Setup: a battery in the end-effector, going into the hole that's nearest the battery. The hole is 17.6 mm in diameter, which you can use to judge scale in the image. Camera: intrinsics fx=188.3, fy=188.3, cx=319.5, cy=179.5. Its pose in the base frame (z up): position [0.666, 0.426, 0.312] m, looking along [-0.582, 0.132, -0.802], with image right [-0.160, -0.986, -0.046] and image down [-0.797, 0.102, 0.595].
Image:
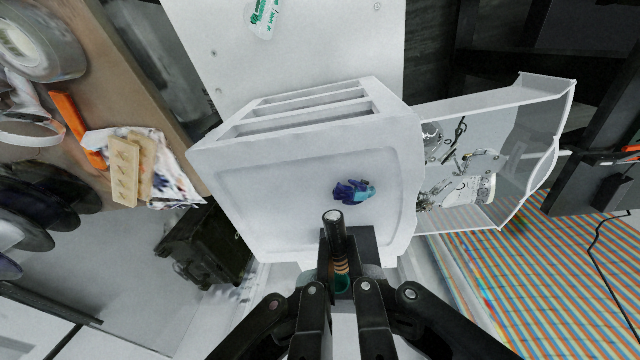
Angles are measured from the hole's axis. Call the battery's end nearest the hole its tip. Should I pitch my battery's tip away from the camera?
Yes.

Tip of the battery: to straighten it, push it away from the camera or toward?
Away

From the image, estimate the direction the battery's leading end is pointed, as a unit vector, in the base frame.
[-0.99, -0.03, 0.14]

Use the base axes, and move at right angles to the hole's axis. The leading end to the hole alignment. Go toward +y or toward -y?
+y

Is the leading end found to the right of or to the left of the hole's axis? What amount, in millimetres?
5.7 mm right

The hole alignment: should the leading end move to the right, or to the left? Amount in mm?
5.7 mm left

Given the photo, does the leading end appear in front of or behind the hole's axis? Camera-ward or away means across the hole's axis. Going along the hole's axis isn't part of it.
in front

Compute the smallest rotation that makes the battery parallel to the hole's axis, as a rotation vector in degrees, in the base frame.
[0, -8, -2]

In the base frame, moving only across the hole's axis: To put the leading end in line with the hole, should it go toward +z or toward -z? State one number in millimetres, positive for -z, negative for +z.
3.5
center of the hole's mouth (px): [337, 281]
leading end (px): [342, 267]
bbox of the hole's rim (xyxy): [327, 271, 348, 292]
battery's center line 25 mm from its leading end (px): [337, 244]
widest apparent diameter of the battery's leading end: 18 px
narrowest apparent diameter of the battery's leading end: 15 px
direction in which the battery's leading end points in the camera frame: [0.18, 0.87, 0.46]
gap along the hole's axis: 28.7 mm
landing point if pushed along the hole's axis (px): [345, 285]
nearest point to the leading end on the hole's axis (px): [334, 263]
